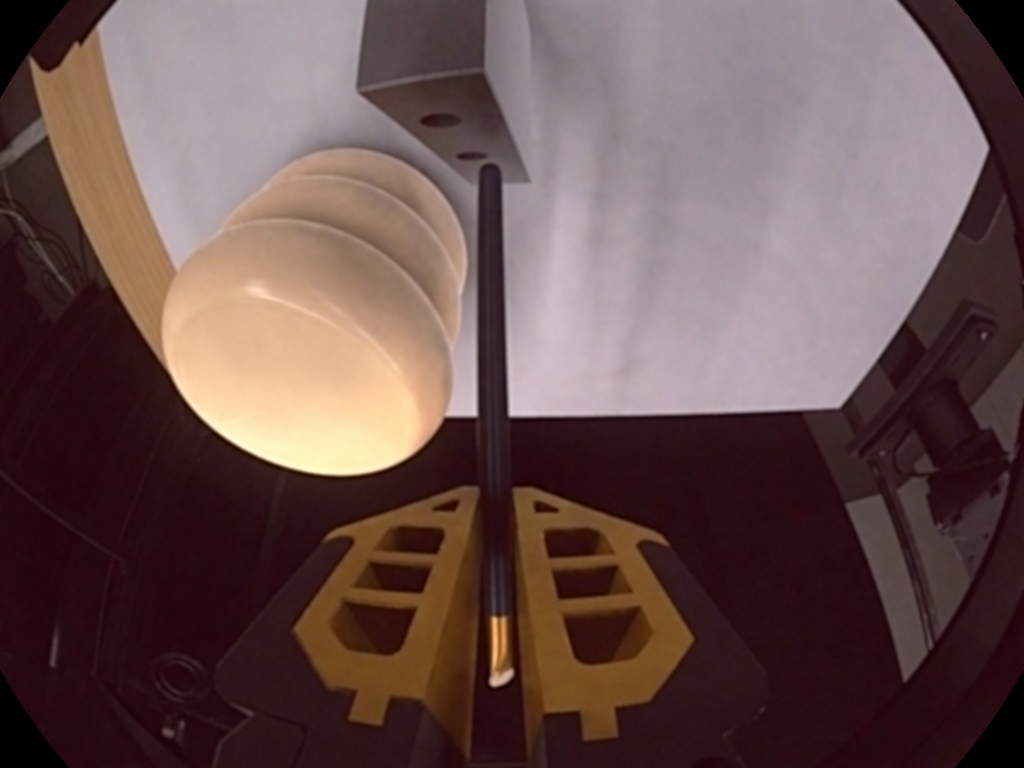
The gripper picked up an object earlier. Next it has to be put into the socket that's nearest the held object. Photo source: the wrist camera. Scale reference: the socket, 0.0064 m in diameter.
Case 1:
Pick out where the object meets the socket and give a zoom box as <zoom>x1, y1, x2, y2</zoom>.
<zoom>400, 60, 640, 300</zoom>
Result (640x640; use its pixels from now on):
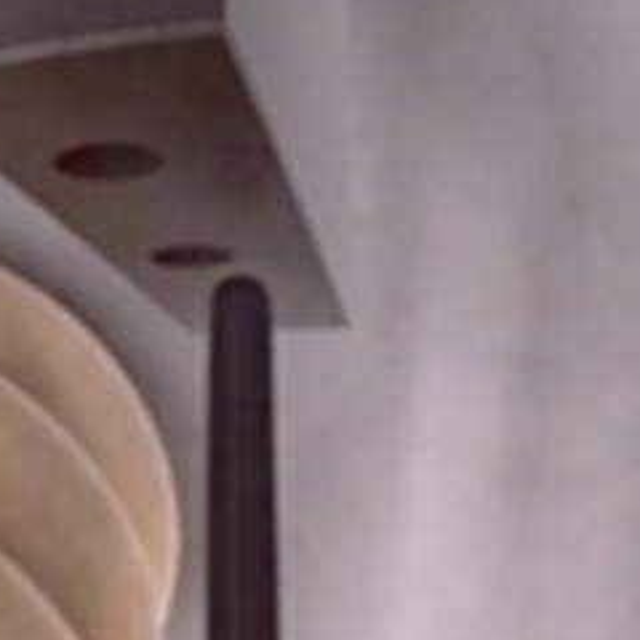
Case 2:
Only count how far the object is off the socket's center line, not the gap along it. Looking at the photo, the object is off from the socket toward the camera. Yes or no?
Yes
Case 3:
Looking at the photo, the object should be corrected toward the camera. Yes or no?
No
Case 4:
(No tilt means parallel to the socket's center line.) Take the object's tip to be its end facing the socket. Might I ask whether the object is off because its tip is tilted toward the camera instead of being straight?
Yes
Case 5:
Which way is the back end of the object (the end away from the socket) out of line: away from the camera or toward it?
Away from the camera
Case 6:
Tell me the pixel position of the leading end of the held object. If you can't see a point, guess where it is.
[240, 275]
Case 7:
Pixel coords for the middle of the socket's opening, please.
[191, 256]
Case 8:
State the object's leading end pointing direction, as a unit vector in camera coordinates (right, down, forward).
[0.00, -0.95, -0.32]
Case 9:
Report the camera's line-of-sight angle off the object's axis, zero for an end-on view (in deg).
77
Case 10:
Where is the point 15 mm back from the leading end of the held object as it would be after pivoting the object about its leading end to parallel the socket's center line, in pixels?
[240, 482]
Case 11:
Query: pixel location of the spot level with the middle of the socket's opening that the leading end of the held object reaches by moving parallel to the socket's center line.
[240, 231]
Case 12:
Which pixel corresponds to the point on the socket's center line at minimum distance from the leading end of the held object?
[191, 298]
